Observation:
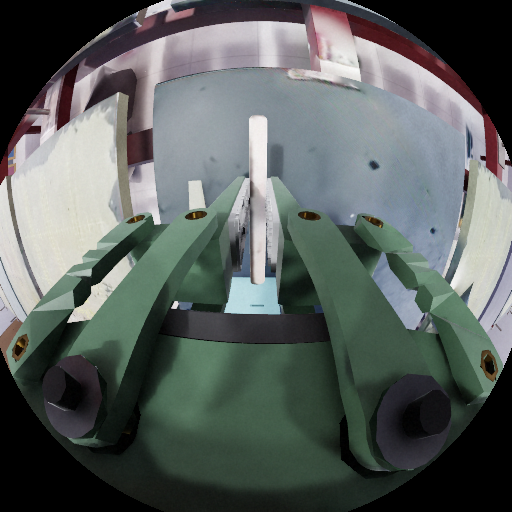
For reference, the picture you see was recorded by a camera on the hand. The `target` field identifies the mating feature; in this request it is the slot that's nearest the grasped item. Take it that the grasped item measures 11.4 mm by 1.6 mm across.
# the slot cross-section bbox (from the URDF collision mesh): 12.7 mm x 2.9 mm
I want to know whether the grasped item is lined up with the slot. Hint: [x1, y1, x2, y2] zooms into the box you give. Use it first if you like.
[210, 240, 310, 340]
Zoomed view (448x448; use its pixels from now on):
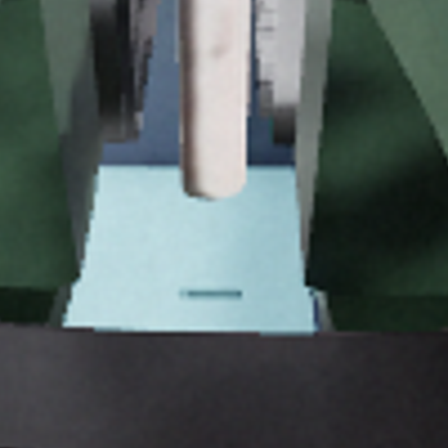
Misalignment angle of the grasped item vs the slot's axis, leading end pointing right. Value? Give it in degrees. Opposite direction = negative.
-0.5
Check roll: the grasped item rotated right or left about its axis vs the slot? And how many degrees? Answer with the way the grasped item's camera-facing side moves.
Unclear from this view: probably between 2.0 degrees right and 31.0 degrees right. I'd look again from closer, or from another side.
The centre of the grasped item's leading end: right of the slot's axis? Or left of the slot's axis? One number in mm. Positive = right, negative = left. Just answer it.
0.6
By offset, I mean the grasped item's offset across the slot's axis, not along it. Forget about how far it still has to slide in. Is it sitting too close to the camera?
Yes
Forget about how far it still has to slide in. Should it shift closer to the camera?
No
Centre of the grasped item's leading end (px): (212, 198)
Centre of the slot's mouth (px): (209, 293)
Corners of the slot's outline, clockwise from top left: (178, 288), (241, 289), (241, 298), (177, 298)
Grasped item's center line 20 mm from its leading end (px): (213, 99)
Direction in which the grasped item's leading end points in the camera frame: [0.00, 0.90, 0.43]
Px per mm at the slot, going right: 5.0
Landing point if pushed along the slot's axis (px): (212, 304)
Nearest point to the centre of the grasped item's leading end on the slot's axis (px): (209, 188)
